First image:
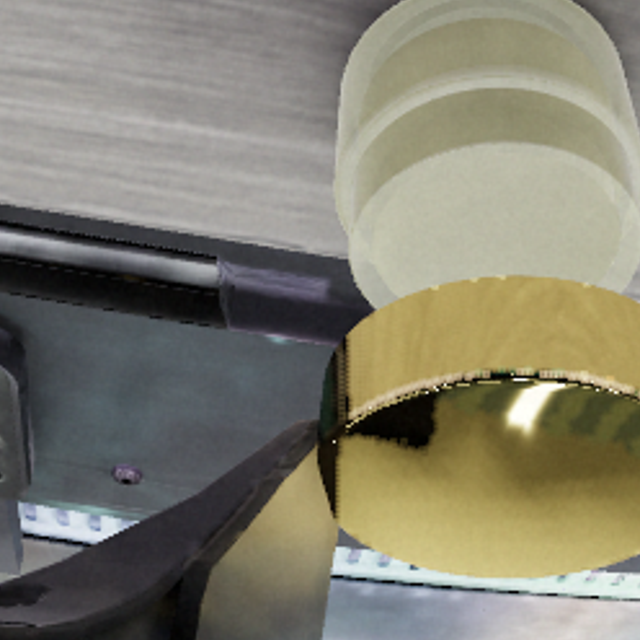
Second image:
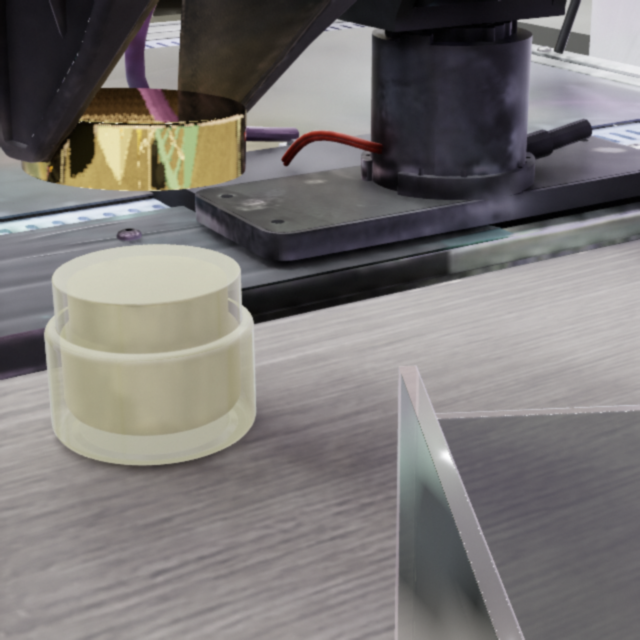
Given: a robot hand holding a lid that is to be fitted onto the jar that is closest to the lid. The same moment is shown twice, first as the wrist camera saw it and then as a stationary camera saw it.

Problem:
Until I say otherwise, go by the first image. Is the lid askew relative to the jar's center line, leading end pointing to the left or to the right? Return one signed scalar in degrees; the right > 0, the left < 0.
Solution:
4
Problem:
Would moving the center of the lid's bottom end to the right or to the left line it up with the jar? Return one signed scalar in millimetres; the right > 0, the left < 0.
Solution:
-0.2
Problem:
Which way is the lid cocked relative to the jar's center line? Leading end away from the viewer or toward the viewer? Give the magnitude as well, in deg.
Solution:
0 degrees
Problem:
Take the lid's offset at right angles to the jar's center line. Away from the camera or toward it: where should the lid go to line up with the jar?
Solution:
Toward it
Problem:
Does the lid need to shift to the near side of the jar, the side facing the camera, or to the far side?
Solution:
near
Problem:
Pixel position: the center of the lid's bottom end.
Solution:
[512, 402]
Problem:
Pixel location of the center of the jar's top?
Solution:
[497, 255]
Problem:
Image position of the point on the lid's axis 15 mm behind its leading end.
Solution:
[514, 491]
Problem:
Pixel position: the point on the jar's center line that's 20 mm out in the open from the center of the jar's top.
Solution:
[506, 354]
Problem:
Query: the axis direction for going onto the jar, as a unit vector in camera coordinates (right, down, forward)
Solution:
[-0.08, -0.76, 0.65]
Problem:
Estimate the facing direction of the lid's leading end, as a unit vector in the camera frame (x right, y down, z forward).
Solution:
[-0.01, -0.75, 0.66]
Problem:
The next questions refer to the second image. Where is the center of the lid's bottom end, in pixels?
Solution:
[134, 166]
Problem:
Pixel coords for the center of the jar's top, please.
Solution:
[147, 271]
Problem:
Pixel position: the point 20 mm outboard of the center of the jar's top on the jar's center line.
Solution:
[142, 196]
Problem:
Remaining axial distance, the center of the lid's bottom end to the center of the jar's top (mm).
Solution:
27.3 mm
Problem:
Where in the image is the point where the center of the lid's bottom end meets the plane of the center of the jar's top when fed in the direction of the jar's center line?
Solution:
[140, 270]
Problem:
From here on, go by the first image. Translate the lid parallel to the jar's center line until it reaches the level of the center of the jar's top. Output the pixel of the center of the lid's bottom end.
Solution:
[499, 264]
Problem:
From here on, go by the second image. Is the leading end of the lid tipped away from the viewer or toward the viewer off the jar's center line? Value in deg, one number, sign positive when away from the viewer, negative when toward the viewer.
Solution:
-2
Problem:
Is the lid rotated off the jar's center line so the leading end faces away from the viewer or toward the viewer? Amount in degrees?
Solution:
Toward, 2 degrees
